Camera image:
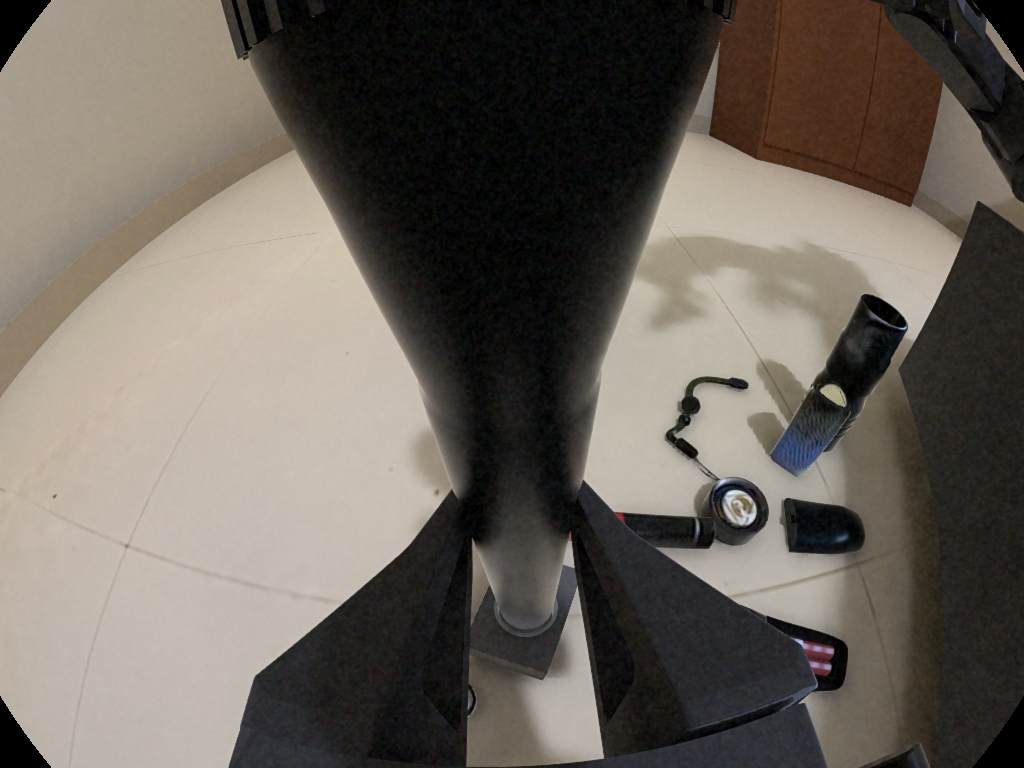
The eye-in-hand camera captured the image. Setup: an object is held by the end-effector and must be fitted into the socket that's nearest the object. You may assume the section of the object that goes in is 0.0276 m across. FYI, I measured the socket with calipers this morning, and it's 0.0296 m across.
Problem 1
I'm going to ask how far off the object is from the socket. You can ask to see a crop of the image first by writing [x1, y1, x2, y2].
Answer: [460, 520, 610, 670]
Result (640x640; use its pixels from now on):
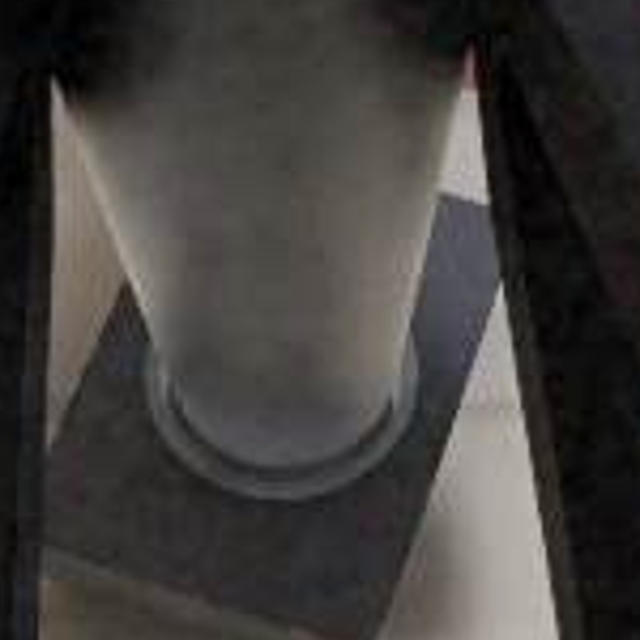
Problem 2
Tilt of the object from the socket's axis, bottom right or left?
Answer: right
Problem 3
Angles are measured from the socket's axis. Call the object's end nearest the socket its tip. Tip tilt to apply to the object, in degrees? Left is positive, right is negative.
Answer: +2°
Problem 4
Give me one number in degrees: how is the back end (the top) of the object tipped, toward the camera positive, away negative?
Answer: +4°
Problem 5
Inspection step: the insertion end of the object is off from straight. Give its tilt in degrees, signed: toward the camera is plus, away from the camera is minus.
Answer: -4°
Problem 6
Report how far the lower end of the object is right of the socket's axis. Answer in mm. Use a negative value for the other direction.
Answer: 0.2
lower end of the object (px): [283, 359]
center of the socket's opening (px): [281, 370]
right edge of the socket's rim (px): [402, 375]
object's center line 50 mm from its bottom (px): [275, 255]
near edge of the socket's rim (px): [274, 483]
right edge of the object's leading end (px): [398, 363]
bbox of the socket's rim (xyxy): [160, 261, 402, 483]
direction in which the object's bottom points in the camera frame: [0.05, 0.67, 0.74]
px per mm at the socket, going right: 8.2
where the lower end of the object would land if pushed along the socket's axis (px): [283, 368]
